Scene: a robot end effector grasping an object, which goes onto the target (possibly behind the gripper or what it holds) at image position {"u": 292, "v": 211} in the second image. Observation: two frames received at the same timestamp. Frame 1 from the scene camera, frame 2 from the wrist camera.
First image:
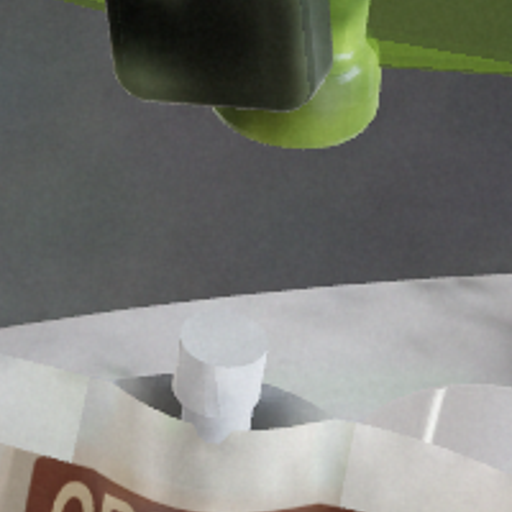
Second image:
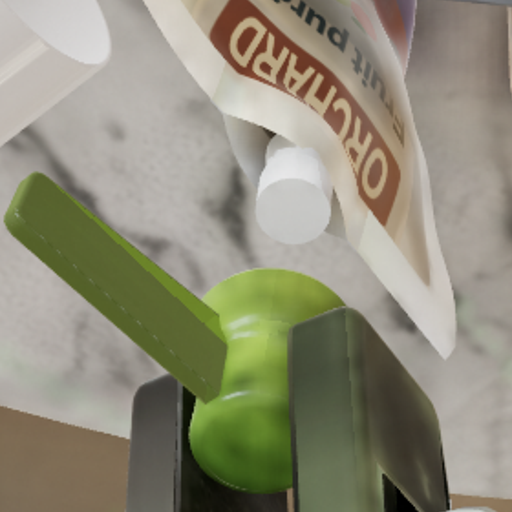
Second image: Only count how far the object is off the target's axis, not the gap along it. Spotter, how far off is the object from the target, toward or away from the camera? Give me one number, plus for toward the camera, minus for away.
+3.9 mm
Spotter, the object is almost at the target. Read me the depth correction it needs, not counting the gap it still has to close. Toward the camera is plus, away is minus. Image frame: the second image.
-3.9 mm
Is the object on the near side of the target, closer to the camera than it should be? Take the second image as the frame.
Yes
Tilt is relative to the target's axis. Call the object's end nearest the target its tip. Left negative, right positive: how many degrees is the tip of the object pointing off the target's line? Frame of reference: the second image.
2°
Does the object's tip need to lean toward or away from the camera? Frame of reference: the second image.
It needs to lean away from the camera.
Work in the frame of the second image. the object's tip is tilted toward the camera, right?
yes
